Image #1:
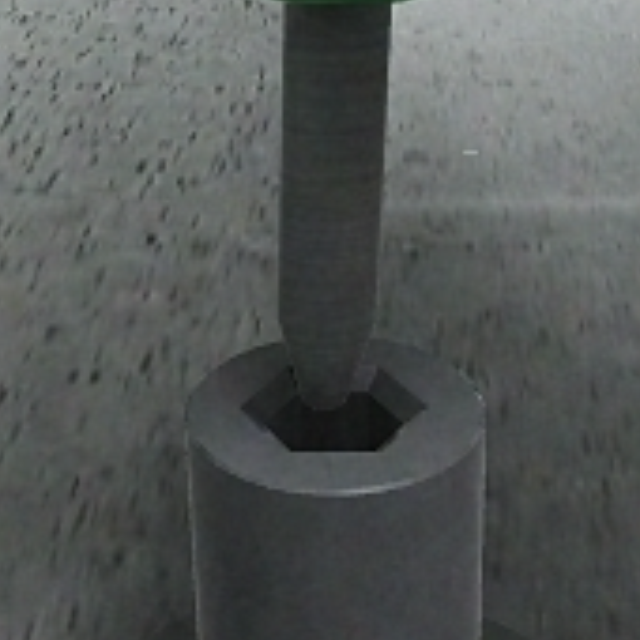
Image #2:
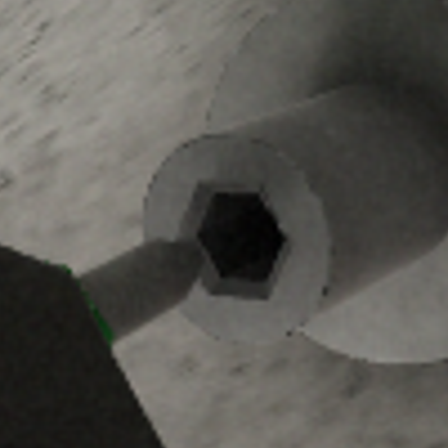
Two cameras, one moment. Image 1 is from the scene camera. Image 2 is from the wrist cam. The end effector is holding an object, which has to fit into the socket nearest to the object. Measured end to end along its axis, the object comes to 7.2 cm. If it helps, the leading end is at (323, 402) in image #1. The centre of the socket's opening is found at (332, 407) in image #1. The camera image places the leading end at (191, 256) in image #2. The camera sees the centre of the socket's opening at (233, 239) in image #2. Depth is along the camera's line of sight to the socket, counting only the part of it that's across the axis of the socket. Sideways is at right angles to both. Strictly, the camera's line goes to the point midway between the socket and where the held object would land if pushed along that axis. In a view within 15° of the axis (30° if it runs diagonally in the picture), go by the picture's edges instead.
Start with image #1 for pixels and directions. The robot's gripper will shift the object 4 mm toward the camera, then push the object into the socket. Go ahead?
No. That move goes the wrong way. Swing the object's tail end 2.8 degrees left and 3.9 degrees toward the camera, pivoting on its leading end. Shift the object 4 mm away from the camera. Then guide it straight in.

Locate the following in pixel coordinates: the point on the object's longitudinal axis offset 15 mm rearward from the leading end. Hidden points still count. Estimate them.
(330, 210)

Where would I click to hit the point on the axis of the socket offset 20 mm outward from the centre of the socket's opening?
(328, 163)

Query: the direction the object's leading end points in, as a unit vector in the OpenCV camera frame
[0.05, 0.90, 0.42]

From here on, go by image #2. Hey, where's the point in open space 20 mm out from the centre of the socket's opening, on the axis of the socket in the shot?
(128, 288)

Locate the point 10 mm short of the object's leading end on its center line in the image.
(147, 281)

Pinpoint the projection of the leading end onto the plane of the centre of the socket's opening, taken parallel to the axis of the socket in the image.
(205, 250)

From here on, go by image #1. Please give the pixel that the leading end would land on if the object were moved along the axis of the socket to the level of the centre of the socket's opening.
(324, 434)
